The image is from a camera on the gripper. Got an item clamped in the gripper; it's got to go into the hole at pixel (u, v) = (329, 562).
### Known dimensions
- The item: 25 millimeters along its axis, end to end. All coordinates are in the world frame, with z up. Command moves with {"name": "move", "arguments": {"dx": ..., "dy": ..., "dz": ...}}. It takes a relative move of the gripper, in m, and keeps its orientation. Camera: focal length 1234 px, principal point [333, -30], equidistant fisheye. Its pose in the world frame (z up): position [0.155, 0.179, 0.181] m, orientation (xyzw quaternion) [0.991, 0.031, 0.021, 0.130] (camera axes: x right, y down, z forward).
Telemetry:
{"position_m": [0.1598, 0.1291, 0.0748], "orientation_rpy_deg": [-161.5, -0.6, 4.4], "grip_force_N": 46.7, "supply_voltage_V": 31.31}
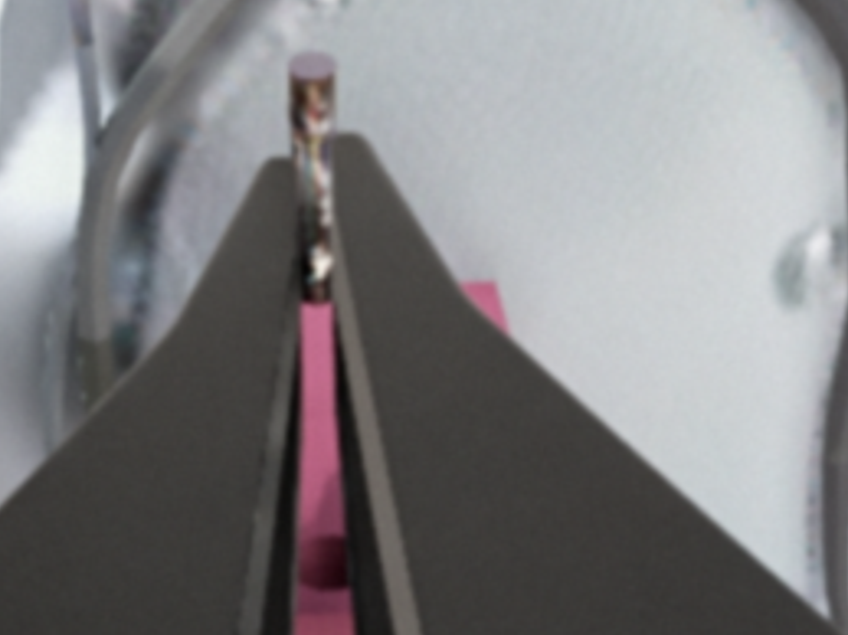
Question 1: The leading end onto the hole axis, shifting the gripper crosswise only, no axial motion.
{"name": "move", "arguments": {"dx": 0.0000, "dy": 0.0000, "dz": 0.0080}}

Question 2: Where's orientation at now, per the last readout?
[-161.5, -0.6, 4.4]
